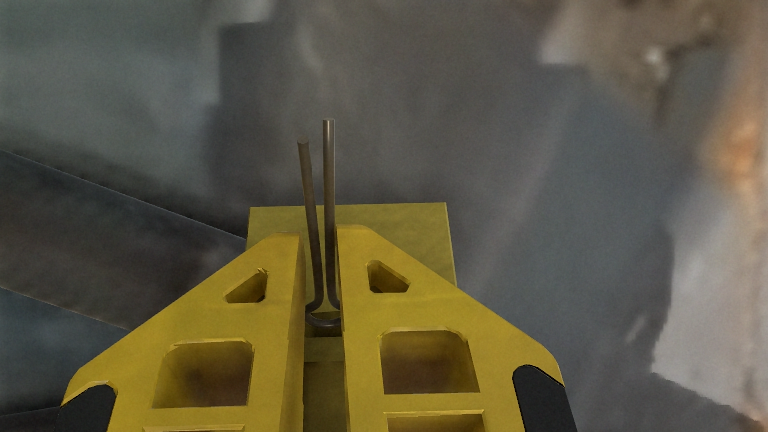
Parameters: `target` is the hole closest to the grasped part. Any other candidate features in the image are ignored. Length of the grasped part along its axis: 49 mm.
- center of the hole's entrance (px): (336, 323)
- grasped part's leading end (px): (327, 326)
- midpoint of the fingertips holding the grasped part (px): (323, 247)
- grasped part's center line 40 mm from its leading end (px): (316, 171)
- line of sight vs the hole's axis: 40 degrees
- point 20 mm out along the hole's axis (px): (332, 240)
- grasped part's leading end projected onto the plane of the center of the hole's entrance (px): (328, 337)
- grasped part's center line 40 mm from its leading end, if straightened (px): (315, 137)
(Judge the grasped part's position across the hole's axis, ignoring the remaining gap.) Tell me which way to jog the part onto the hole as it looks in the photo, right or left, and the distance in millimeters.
Right, 1.5 millimeters
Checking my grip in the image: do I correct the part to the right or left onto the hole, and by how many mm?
Right, 1.5 mm
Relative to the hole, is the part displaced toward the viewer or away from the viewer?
Toward the viewer
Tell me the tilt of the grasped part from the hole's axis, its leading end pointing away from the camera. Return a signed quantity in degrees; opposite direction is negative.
9
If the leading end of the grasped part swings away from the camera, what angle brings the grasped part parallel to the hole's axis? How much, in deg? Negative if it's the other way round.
-9
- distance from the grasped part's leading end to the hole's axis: 3.2 mm
